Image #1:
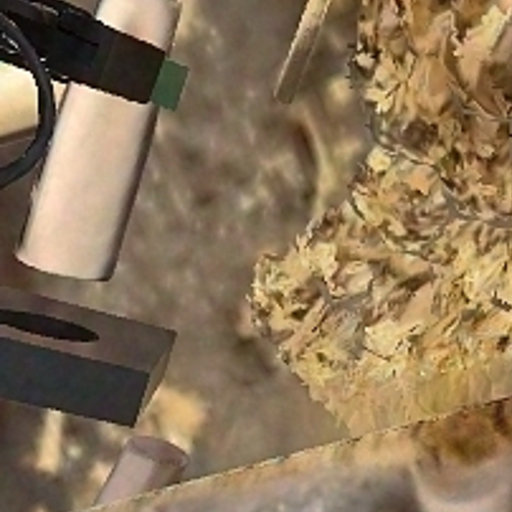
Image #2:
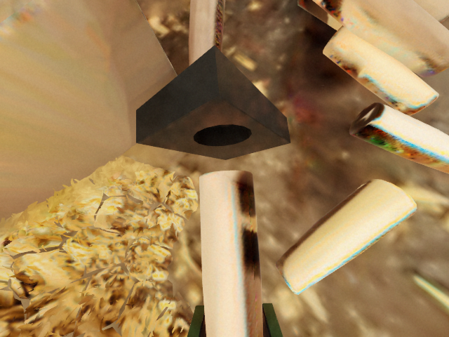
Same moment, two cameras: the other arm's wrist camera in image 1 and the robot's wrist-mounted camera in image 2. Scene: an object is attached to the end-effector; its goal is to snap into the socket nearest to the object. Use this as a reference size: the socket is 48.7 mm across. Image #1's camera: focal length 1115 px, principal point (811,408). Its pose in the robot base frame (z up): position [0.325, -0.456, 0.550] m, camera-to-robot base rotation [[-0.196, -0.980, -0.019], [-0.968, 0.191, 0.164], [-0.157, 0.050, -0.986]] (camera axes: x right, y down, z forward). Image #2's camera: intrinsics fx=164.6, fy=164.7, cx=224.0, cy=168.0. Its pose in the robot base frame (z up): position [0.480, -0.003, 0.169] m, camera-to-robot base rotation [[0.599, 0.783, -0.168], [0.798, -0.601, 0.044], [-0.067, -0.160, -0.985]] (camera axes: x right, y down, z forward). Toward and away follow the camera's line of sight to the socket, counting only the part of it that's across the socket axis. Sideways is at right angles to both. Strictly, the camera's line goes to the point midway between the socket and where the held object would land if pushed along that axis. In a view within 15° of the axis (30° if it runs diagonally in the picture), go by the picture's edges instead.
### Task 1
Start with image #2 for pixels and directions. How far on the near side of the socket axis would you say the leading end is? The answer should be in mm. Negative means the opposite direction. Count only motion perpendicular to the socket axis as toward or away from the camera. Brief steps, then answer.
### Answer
Image #2: leading end at (225,175), socket at (222,137)
Image #1: leading end at (63,267), socket at (45,325)
Let g be the gap along the axis, d the offset away from image #2's camera, and s the offset to the right in image #2
s ≈ -0.3 mm
In image #2 it looks 30.7 mm out along the axis: 0.94 g + 0.35 d = 30.7
In image #1 it looks 0.6 mm across the axis (right is positive): 0.7 d - 0.71 s = 0.6
Solving: g = 32.5 mm, d = 0.6 mm
So: -0.6
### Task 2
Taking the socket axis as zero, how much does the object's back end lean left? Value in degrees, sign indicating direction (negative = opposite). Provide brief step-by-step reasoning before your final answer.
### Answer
Leading end at (225,175)
50 mm back along its center line: (229,240)
If it were straight, that would be at (232,239)
The difference has a component of 2.2 px left
At about 1.31 px/mm, that's 2.2 / 1.31 = 1.7 mm
Its back end leans asin(1.7 / 50) = 2° that way, so its leading end points right
So: 2
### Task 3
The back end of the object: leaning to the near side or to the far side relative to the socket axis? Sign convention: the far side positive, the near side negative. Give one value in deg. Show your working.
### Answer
If it were straight, the object would be seen about 83° from end-on
It's seen about 81° from end-on
Its back end leans 83 - 81 = 2° to the near side, so its leading end points to the far side
So: -2
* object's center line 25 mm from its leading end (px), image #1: (77,221)
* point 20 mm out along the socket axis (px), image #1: (55,289)
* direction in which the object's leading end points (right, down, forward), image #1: [-0.37, 0.92, 0.13]
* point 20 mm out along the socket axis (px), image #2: (224,160)
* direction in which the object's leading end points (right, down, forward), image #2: [-0.06, -0.98, 0.19]
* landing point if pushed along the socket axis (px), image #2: (222,137)
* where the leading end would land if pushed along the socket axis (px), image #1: (47,326)
